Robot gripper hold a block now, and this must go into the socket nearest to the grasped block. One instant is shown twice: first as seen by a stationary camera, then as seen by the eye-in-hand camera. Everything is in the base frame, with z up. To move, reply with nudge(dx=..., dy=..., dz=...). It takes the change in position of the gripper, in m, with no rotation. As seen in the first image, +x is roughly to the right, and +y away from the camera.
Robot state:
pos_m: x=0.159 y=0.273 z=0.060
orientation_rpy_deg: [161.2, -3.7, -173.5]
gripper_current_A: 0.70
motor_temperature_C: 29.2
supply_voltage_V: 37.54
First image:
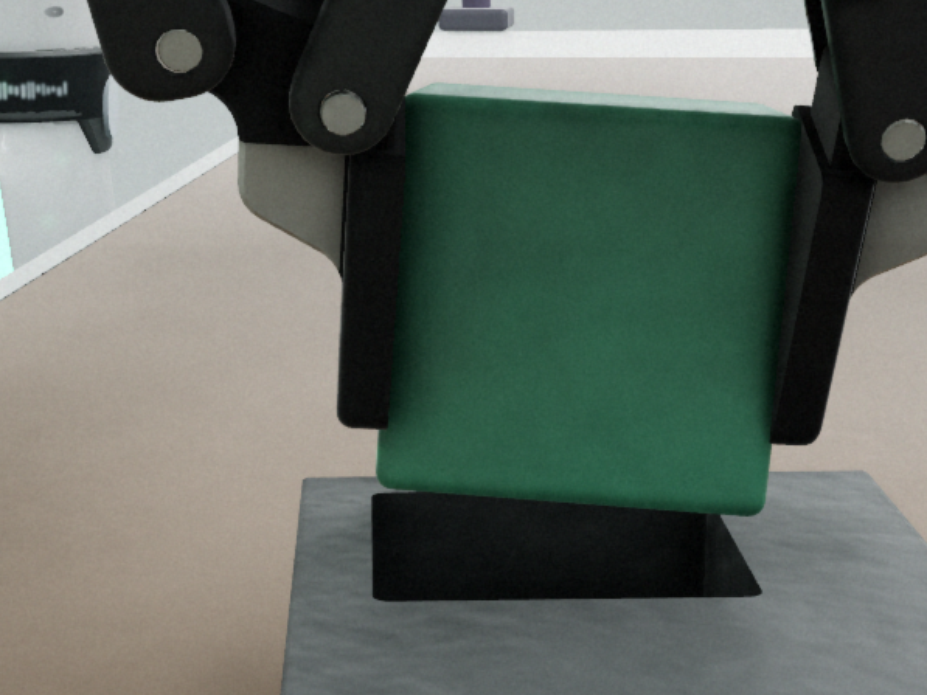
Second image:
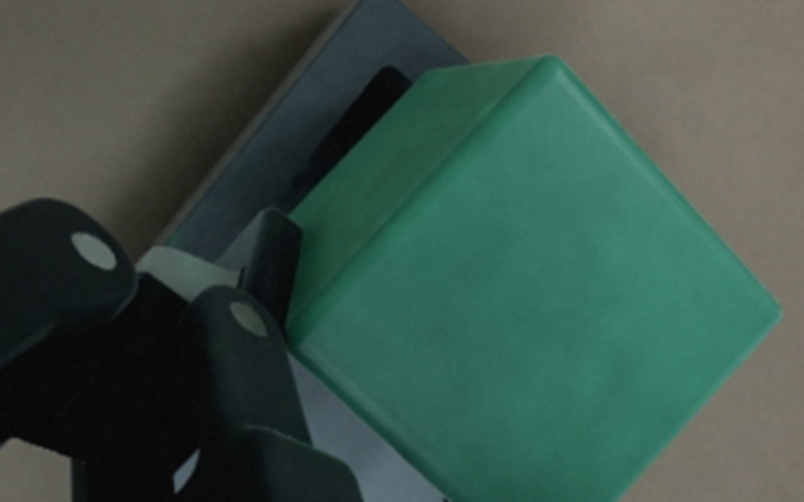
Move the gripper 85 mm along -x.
nudge(dx=-0.085, dy=0.000, dz=0.000)
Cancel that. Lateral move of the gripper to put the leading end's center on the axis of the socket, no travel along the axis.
nudge(dx=-0.002, dy=-0.001, dz=0.000)
